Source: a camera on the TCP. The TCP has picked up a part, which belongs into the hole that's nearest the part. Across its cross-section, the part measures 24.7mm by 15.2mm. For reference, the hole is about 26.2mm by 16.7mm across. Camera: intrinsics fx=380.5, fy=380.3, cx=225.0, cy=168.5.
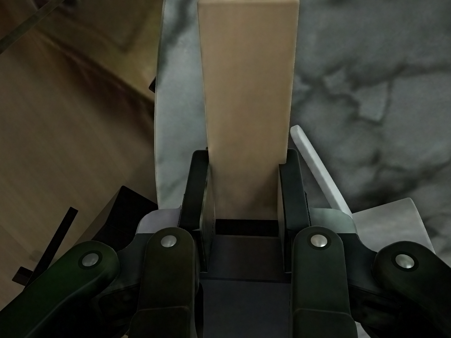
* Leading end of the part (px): (247, 206)
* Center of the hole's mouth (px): (246, 218)
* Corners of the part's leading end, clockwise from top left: (216, 192), (279, 192), (281, 221), (213, 220)
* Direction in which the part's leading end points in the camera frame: [0.03, 0.78, 0.63]
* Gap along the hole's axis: 2.9 mm
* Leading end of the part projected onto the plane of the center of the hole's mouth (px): (247, 211)
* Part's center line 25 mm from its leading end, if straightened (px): (247, 152)

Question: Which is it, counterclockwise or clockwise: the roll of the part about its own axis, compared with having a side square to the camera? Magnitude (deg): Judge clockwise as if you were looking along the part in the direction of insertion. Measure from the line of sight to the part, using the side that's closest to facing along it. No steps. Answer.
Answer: 0.6° clockwise

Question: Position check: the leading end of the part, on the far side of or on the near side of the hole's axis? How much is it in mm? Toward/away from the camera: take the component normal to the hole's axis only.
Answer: 3.7 mm to the far side

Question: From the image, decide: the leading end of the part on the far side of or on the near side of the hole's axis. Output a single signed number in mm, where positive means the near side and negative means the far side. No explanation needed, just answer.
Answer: -3.7

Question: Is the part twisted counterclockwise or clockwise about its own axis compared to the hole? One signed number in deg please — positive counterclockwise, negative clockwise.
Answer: 1.3

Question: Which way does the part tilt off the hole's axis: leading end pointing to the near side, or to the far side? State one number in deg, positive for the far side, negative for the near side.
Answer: 0.0
